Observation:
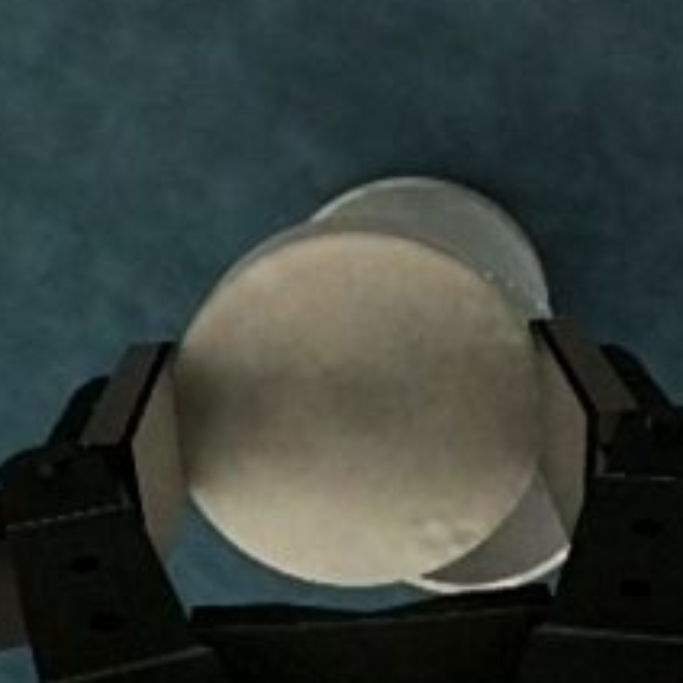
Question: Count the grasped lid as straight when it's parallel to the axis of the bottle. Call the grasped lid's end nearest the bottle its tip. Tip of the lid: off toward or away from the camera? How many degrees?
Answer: Away, 4°
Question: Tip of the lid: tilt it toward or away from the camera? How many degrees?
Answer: Toward, 4°
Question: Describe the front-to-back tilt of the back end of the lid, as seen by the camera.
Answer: Leaning toward the camera
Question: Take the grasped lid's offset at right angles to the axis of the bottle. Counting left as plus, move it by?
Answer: -16.3 mm
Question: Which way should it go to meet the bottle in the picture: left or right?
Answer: Right
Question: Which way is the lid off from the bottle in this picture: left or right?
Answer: left
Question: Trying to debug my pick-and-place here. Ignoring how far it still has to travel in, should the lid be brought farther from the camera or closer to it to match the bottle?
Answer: Farther
